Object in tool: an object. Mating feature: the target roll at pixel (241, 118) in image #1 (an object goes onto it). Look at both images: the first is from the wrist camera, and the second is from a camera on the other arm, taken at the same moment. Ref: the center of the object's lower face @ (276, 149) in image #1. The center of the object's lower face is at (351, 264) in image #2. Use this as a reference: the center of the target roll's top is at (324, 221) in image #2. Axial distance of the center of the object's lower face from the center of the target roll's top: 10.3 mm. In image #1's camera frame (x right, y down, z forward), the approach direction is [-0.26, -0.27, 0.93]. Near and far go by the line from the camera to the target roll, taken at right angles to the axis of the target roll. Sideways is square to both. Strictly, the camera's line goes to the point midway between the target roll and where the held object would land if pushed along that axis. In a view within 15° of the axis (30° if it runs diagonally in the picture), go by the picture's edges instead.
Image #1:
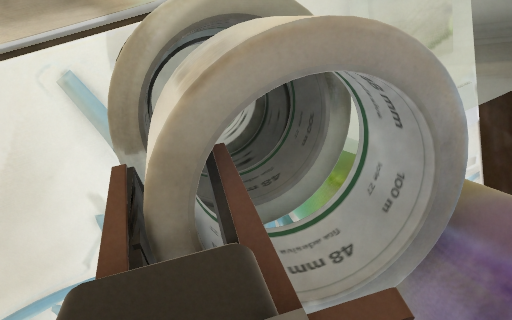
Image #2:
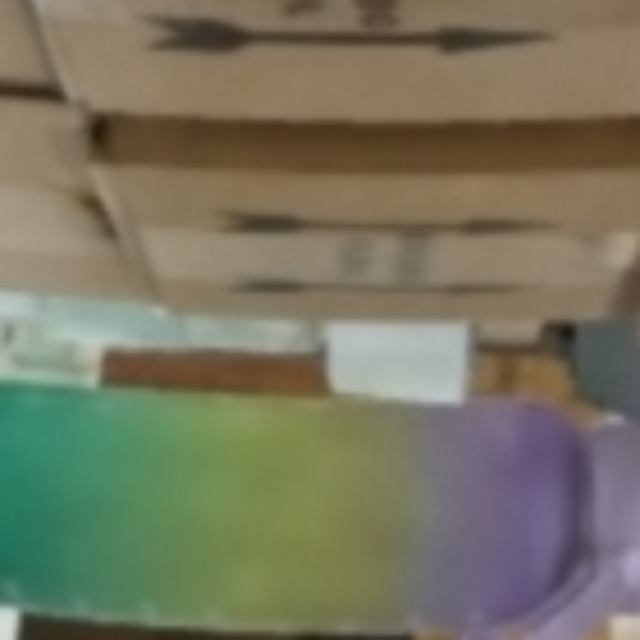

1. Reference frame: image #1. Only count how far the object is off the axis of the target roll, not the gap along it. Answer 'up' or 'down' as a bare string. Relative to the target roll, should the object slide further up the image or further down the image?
up

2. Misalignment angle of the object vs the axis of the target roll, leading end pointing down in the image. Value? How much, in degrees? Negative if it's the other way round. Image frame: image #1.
-6

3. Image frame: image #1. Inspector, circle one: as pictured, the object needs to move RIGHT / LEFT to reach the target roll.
Left

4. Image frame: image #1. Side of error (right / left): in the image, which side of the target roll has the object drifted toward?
Right
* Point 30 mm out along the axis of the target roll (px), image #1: (259, 132)
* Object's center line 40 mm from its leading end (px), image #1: (315, 192)
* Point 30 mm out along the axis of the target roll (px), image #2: (406, 223)
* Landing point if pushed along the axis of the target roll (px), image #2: (323, 263)
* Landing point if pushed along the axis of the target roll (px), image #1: (269, 144)

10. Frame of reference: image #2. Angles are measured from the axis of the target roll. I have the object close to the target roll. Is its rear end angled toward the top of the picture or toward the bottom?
Bottom

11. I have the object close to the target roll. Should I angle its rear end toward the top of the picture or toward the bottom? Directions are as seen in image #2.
Top
